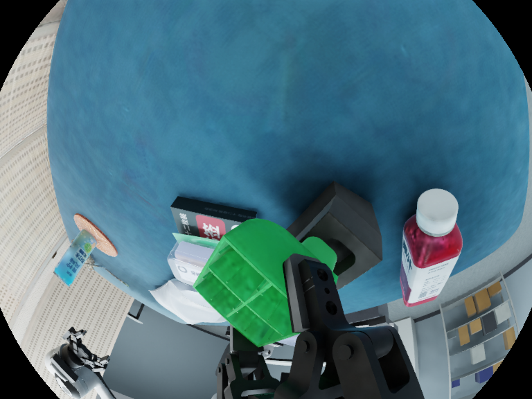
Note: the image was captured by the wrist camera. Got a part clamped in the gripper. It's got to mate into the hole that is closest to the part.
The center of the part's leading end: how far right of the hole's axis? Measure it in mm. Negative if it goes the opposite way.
-13

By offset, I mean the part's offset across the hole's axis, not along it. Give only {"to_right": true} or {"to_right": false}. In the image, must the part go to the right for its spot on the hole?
{"to_right": true}

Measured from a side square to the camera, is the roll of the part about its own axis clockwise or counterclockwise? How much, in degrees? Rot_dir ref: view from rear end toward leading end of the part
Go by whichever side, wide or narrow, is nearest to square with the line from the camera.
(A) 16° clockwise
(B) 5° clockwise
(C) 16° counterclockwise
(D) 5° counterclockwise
A

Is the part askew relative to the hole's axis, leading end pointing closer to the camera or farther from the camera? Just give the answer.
Farther

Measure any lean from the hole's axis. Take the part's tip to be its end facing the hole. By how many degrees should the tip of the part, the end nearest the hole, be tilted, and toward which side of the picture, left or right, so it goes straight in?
2° to the left

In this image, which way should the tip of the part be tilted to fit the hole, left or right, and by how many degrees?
Left, 2 degrees

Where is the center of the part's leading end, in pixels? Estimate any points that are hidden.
[302, 266]

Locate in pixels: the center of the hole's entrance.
[319, 268]

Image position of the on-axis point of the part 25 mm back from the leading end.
[289, 287]

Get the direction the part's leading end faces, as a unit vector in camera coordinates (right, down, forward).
[0.48, -0.29, 0.83]

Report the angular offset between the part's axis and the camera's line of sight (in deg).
41

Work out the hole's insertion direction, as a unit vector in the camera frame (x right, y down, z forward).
[0.46, -0.35, 0.82]

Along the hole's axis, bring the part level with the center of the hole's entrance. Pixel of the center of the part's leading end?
[304, 263]
